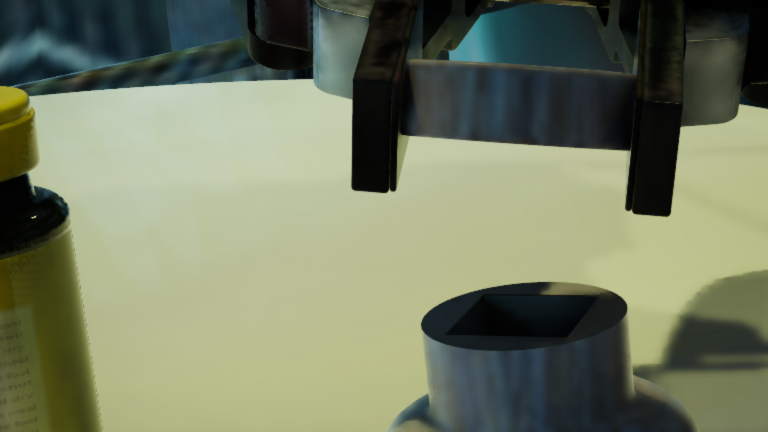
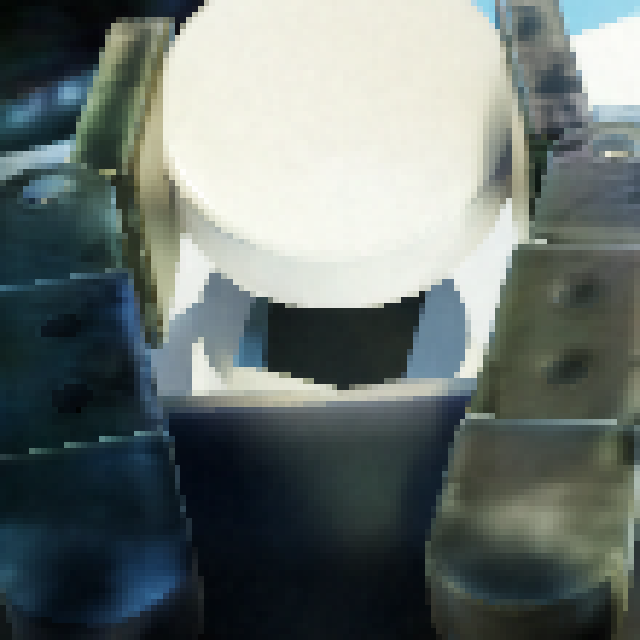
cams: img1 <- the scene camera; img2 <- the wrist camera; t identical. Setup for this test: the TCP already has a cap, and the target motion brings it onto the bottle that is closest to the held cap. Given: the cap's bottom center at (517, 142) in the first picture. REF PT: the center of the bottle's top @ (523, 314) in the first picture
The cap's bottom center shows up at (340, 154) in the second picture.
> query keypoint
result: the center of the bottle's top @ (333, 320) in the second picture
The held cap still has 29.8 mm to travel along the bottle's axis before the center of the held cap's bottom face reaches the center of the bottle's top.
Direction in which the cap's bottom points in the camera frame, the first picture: [-0.07, 1.00, 0.05]
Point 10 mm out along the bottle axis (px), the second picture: (340, 269)
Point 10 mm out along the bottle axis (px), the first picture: (518, 258)
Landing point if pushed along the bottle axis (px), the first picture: (533, 314)
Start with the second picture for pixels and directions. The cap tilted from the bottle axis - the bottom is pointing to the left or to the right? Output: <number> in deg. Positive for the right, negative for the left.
7
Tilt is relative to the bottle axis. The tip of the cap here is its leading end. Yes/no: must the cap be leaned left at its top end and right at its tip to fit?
no
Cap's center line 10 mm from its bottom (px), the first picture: (521, 81)
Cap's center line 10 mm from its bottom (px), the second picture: (334, 106)
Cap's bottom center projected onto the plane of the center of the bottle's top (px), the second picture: (320, 319)
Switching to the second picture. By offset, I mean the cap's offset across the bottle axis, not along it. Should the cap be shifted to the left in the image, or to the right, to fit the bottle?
It should be shifted to the right.
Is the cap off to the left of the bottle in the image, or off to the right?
It's off to the left.
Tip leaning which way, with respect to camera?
Away from the camera.
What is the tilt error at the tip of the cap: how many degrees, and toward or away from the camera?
15° away from the camera
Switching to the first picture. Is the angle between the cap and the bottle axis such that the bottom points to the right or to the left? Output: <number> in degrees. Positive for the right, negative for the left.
-9
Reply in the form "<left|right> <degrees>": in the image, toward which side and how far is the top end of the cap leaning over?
right 9
